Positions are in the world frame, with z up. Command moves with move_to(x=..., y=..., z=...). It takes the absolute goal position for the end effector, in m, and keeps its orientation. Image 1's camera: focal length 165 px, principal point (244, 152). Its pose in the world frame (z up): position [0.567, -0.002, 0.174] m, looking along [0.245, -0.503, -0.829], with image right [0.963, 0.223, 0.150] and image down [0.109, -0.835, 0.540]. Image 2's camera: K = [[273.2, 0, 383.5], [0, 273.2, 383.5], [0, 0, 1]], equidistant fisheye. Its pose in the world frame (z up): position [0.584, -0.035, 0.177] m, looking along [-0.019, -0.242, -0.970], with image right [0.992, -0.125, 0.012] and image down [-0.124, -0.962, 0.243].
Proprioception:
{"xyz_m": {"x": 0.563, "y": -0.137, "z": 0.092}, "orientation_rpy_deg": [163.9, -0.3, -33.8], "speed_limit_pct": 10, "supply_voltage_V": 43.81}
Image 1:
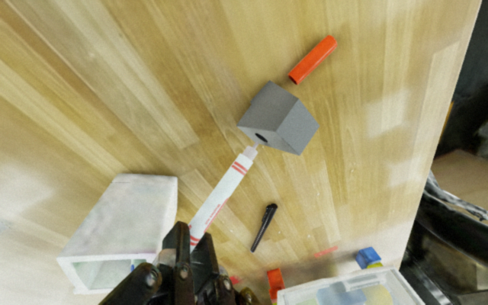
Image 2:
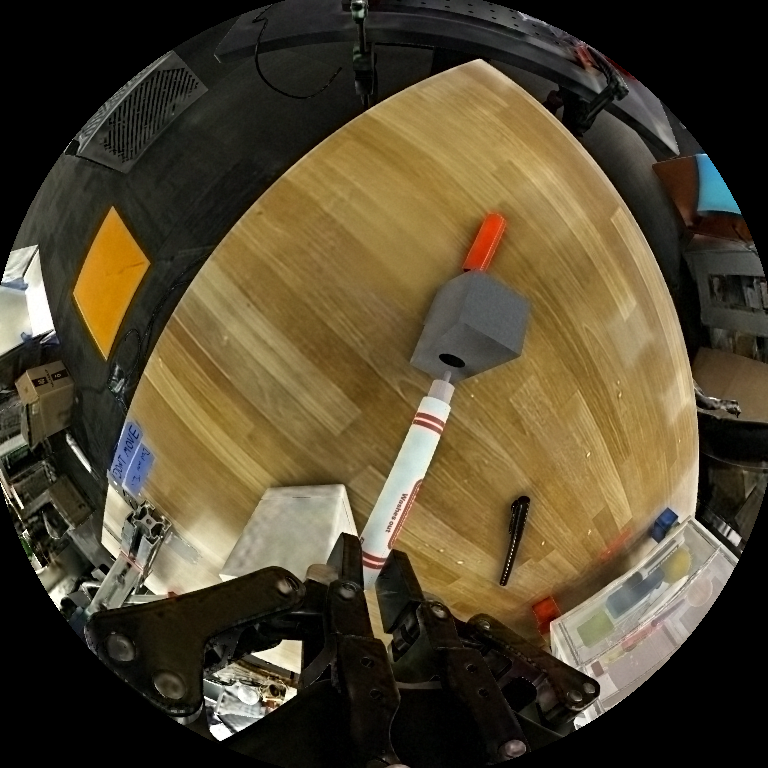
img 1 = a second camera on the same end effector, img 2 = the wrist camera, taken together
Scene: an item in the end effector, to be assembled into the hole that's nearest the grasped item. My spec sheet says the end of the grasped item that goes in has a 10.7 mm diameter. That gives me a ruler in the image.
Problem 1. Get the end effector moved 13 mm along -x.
move_to(x=0.550, y=-0.137, z=0.092)
